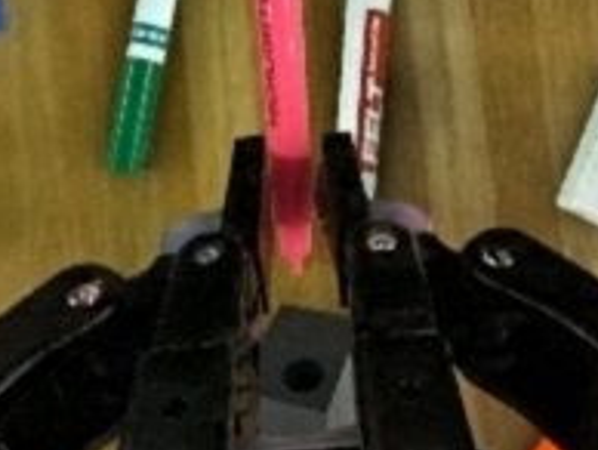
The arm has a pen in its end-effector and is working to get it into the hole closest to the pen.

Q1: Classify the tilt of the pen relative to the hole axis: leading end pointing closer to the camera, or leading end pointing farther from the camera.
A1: Farther

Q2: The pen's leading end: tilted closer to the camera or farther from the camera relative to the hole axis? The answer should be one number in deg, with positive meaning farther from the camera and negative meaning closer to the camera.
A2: 9
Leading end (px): [297, 273]
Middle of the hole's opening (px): [303, 375]
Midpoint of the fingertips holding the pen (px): [291, 166]
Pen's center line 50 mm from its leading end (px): [286, 113]
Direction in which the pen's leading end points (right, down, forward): [0.02, 0.87, 0.49]
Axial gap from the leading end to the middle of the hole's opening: 36.3 mm
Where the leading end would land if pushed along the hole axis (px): [304, 375]
